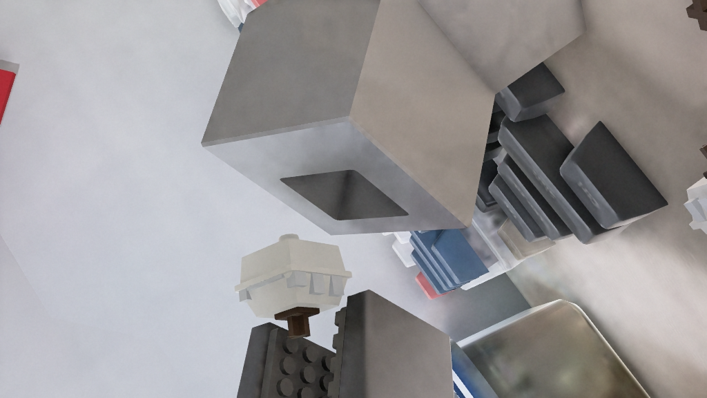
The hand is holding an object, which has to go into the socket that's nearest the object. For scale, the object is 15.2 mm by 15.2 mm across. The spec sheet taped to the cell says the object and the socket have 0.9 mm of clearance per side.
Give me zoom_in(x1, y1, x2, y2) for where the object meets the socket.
zoom_in(120, 78, 440, 398)
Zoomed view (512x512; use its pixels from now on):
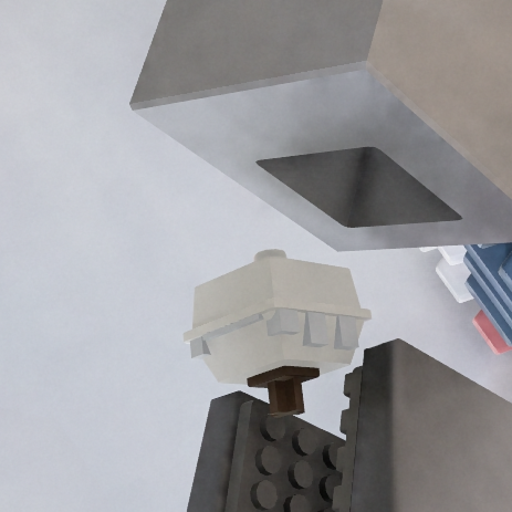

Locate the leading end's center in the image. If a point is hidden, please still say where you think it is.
x=269, y=253

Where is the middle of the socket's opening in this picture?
x=359, y=190

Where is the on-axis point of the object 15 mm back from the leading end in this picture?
x=284, y=384

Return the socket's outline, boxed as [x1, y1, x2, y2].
[252, 145, 465, 228]

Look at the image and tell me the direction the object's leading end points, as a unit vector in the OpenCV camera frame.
[-0.14, -0.93, 0.33]

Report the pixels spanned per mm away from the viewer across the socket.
3.6

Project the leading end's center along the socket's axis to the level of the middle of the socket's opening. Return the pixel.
x=284, y=201

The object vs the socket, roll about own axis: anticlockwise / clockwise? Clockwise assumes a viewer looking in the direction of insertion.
Anticlockwise

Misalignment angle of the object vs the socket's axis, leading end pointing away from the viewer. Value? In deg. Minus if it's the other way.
-1

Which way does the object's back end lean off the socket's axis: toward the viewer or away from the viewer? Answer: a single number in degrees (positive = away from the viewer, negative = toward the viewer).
1

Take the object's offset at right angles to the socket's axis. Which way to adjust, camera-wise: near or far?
Near.
